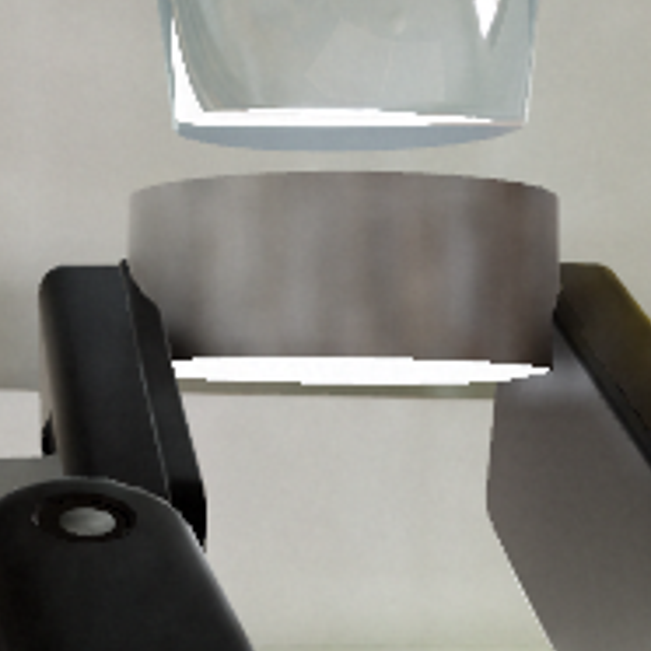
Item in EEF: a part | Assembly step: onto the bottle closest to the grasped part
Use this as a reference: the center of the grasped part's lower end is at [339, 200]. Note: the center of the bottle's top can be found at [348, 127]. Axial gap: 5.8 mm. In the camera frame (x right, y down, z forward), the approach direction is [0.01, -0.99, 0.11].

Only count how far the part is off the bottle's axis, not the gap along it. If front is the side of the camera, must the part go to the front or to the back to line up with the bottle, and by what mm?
To the back, 3.9 mm.
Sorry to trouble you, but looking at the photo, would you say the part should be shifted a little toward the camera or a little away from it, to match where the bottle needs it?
away
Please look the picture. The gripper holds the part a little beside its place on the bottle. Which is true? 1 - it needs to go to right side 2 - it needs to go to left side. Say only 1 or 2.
1
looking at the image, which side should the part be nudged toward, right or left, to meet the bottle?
right
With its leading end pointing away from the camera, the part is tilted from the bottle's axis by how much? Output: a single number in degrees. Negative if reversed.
0.3
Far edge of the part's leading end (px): [340, 225]
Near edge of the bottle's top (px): [348, 98]
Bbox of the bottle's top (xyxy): [171, 97, 529, 152]
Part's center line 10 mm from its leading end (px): [339, 342]
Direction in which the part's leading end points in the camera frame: [0.02, -0.99, 0.12]
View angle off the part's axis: 82.6 deg
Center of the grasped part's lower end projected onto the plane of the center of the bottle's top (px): [338, 119]
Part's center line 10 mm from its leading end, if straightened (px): [341, 343]
